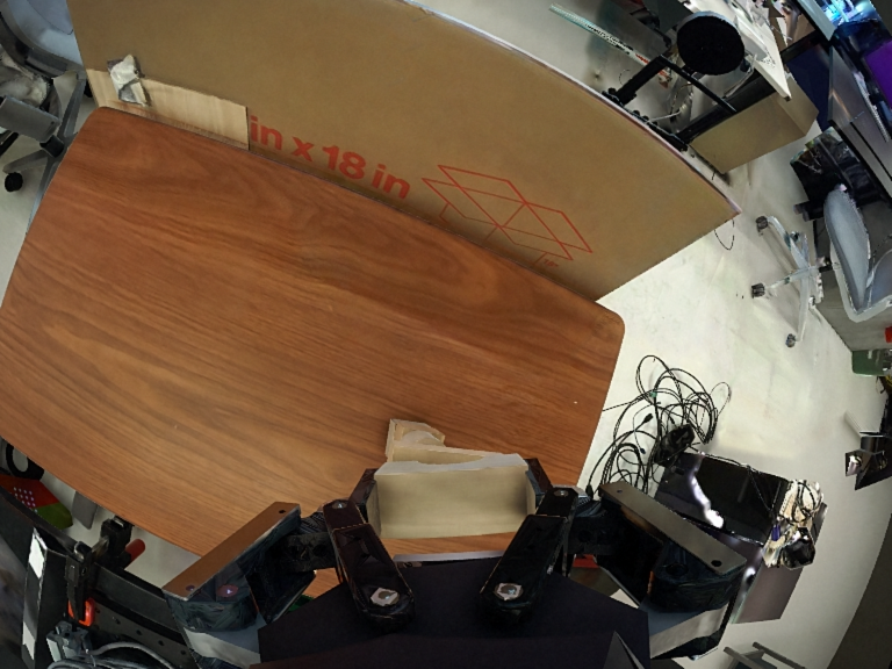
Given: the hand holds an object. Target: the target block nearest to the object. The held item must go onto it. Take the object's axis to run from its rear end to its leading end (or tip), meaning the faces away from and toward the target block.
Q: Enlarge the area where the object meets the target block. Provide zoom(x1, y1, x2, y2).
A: zoom(280, 350, 530, 600)
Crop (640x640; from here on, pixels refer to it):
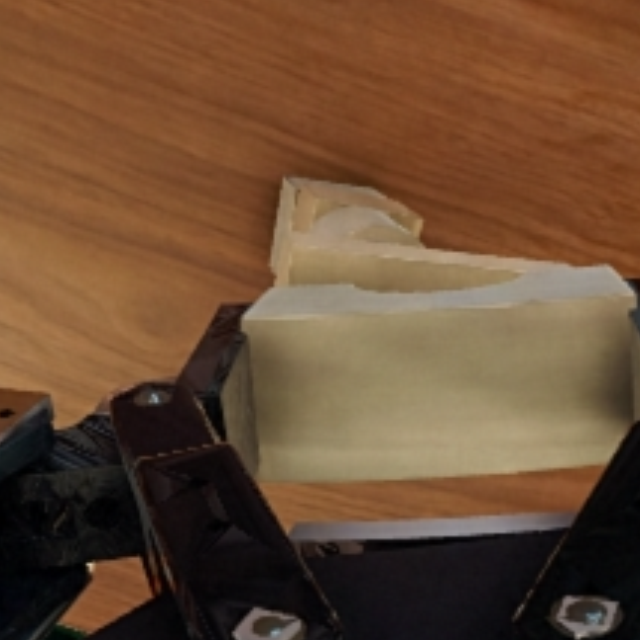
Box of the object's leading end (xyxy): [269, 263, 617, 432]
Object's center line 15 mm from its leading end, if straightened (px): [468, 378]
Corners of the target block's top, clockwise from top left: [291, 242], [594, 275], [568, 412], [268, 390]
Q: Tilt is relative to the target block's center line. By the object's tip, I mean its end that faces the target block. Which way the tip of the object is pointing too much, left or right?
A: It points too much to the right.
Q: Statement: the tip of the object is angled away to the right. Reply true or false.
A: true
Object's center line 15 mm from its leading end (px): [444, 373]
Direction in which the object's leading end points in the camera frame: [0.02, 0.14, 0.99]
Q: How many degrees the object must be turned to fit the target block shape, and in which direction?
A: 13° clockwise
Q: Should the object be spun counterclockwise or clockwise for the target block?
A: Clockwise
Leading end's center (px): [444, 352]
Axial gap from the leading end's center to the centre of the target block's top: 12 mm
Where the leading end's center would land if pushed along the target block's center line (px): [428, 335]
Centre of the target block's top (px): [436, 334]
